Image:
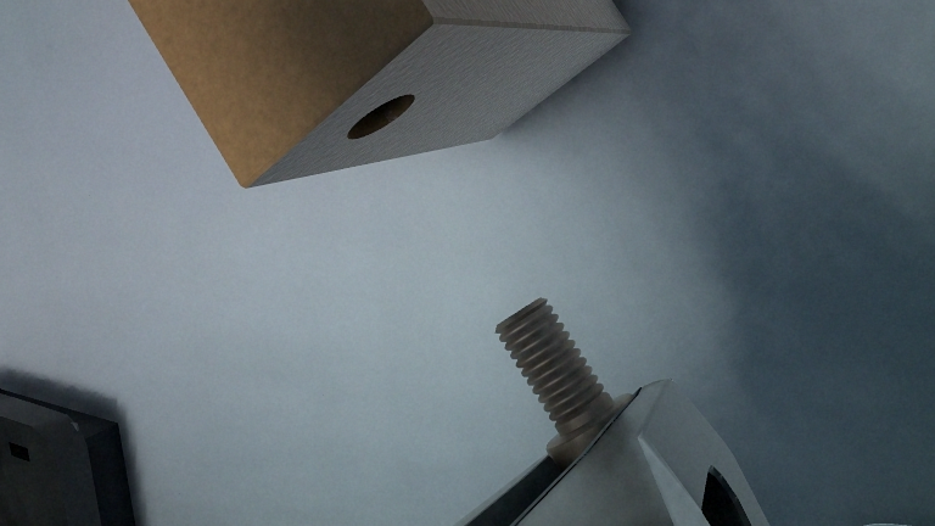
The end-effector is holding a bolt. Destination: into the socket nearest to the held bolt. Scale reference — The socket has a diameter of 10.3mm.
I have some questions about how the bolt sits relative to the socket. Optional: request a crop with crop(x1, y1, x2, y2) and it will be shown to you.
crop(240, 0, 760, 520)
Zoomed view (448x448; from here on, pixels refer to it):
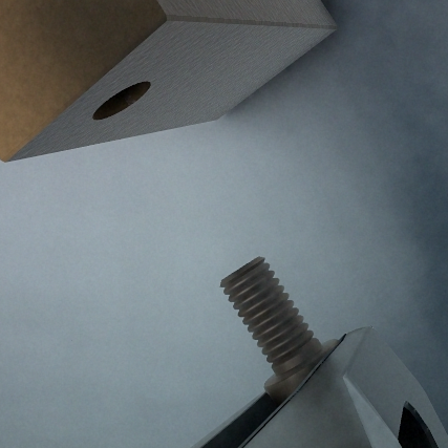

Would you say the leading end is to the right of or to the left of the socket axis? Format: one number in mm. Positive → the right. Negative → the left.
+1.7

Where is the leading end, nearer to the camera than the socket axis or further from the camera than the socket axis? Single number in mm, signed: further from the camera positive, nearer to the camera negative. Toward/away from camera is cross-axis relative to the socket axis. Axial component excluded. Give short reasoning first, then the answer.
Leading end at x=239, y=268, socket at x=121, y=101
Gap along the axis ≈ 31.2 mm
Pushed straight in, it lands at x=129, y=91
Its miss has a component of 4.3 px nearer to the camera
Scale that way ≈ 1.71 px/mm
Offset = 4.3 / 1.71 = 2.5 mm
=> -2.5

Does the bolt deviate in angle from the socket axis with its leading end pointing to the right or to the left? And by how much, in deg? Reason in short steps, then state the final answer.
Leading end at x=239, y=268
10 mm back along its center line: x=277, y=326
If it were straight, that would be at x=276, y=326
The difference has a component of 0.8 px to the right
At about 6.86 px/mm, that's 0.8 / 6.86 = 0.1 mm
Its rear end leans asin(0.1 / 10) = 1° that way, so its leading end points to the left
=> 1 deg left
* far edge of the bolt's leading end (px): x=240, y=268
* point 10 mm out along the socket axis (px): x=156, y=156
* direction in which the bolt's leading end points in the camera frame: [-0.54, -0.84, 0.09]
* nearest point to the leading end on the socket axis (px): x=230, y=274
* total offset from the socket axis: 3.0 mm
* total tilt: 1 deg
